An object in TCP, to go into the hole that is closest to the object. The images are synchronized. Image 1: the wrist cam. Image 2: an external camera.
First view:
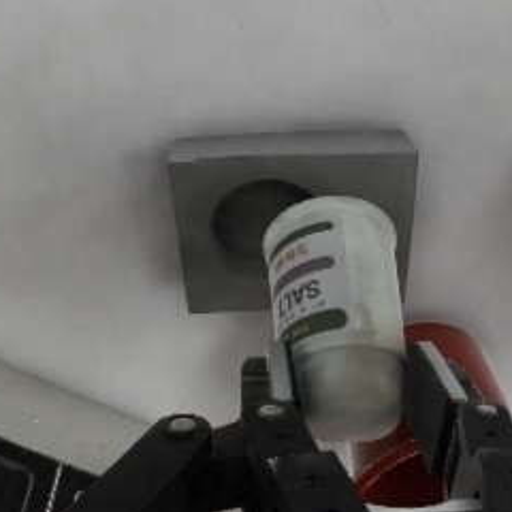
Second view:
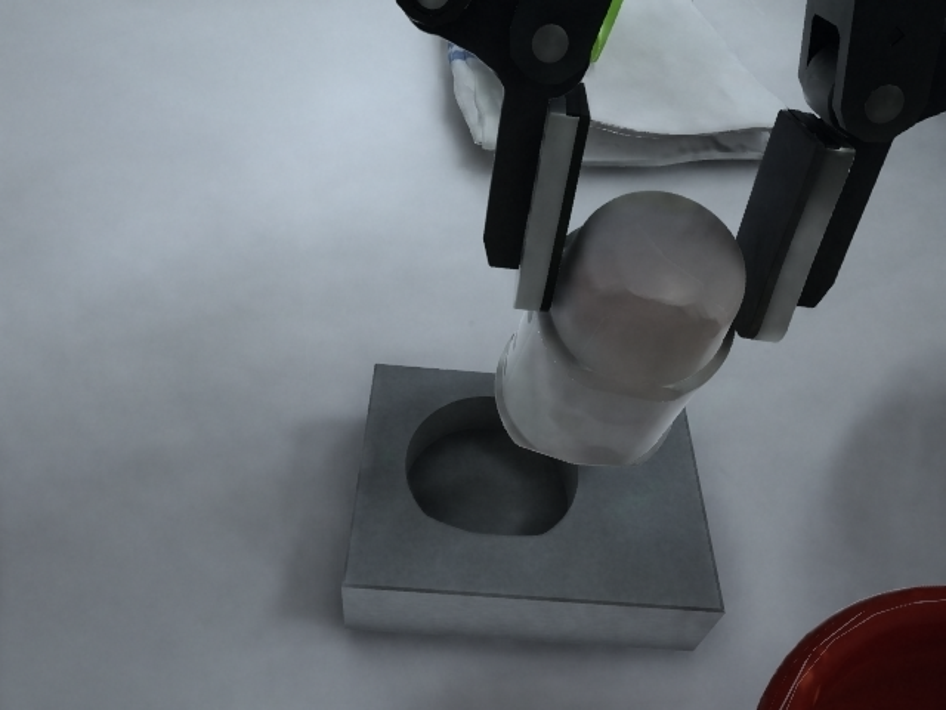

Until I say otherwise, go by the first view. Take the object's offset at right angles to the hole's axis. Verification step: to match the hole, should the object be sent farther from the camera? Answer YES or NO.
YES
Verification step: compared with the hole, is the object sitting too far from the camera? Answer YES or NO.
NO
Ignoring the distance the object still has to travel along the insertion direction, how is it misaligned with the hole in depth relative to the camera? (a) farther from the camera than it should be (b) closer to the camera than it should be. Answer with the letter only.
b
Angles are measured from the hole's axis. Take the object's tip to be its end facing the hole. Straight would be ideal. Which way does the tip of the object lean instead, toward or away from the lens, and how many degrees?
Toward the lens, 20°
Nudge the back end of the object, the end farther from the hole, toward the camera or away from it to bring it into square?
Toward the camera
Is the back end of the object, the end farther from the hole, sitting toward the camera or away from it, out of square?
Away from it
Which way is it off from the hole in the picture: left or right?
Right
